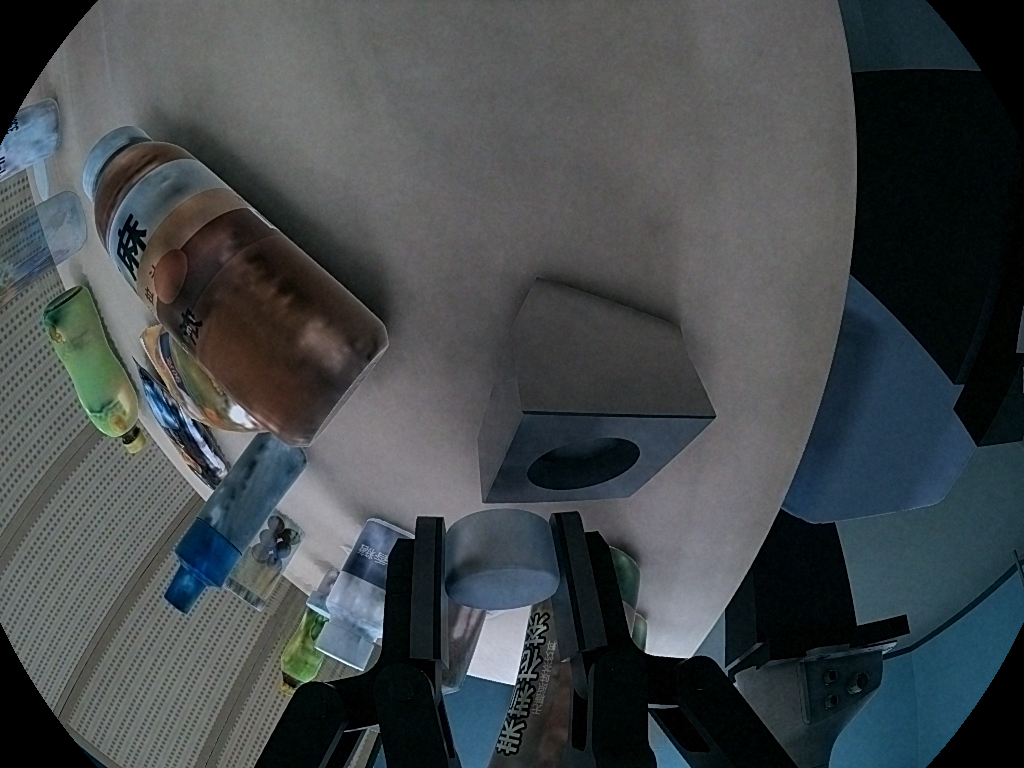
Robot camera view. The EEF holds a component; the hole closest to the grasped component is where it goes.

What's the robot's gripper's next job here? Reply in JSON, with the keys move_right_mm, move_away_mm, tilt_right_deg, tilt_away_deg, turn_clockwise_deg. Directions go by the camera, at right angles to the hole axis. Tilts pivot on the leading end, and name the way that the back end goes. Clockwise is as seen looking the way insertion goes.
{"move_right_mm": 26.9, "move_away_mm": -1.6, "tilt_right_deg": -1, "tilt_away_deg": 15, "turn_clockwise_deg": 0}
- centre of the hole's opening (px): (584, 467)
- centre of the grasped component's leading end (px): (498, 536)
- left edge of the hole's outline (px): (527, 476)
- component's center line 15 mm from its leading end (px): (503, 584)
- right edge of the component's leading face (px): (551, 527)
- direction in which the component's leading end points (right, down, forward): [-0.09, -0.60, 0.80]
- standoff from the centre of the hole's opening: 0.0164 m
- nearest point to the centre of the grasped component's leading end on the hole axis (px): (595, 519)
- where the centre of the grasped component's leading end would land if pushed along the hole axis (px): (493, 483)
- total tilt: 15°
